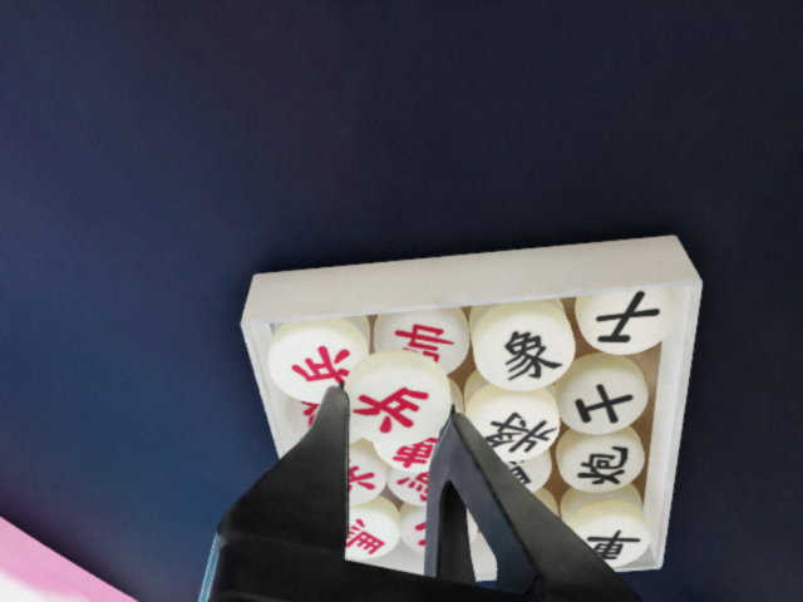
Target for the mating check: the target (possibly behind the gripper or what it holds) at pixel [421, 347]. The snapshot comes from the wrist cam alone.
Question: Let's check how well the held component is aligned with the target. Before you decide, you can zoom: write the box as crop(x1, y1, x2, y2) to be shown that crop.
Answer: crop(280, 220, 510, 450)
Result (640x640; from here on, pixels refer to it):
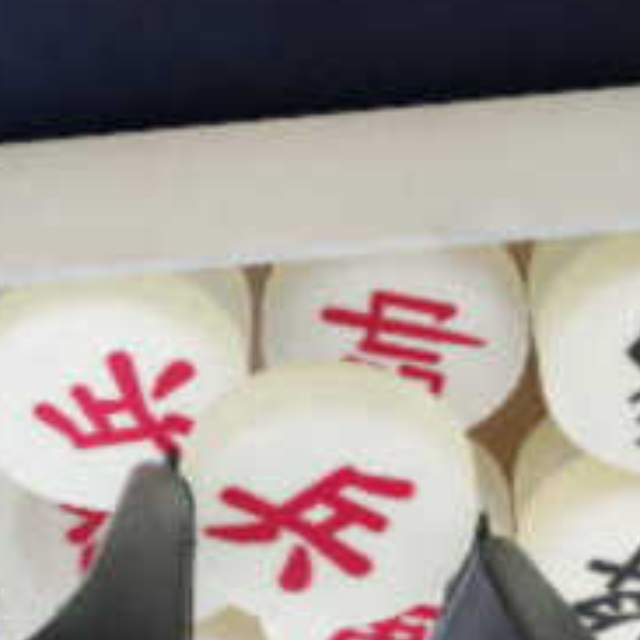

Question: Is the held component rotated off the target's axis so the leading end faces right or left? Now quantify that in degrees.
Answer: Left, 1 degree

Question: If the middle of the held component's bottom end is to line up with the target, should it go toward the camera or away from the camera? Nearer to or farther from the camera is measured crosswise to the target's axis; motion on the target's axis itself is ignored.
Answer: Away

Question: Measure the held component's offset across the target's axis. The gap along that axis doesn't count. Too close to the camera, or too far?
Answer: Too close.

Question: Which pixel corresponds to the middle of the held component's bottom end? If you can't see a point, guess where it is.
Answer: [326, 462]

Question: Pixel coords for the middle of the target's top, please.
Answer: [395, 355]

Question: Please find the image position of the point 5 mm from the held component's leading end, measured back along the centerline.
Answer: [327, 500]

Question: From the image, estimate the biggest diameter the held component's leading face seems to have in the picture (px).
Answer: 290 px

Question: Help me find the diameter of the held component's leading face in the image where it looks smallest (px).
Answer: 214 px

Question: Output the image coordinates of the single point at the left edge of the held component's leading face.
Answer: [181, 465]

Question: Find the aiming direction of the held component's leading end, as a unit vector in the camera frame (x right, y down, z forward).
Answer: [-0.01, -0.58, 0.81]

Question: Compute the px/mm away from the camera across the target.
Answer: 7.9

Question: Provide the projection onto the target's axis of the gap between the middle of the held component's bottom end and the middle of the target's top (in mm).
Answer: 18.4 mm

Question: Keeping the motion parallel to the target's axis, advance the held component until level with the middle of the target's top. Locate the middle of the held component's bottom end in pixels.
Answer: [327, 336]

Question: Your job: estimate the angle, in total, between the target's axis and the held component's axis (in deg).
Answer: 1 degree
